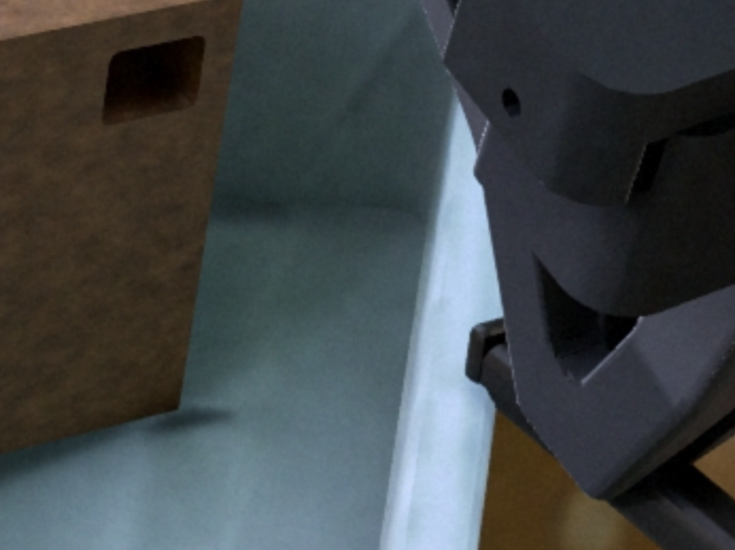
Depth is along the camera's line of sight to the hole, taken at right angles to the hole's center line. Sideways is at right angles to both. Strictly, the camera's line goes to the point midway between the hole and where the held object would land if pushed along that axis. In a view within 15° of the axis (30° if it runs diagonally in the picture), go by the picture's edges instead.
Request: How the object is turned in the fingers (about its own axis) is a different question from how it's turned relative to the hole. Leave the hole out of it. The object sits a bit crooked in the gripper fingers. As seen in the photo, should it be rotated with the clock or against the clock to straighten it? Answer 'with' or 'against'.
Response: against
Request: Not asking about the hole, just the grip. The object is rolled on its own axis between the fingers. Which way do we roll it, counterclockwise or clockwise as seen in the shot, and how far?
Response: Counterclockwise, 6°
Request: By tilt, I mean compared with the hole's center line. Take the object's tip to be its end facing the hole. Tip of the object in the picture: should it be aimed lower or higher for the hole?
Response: higher
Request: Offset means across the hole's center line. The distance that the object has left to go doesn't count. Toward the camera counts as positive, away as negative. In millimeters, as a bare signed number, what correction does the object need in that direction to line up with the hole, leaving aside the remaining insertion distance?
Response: 8.0
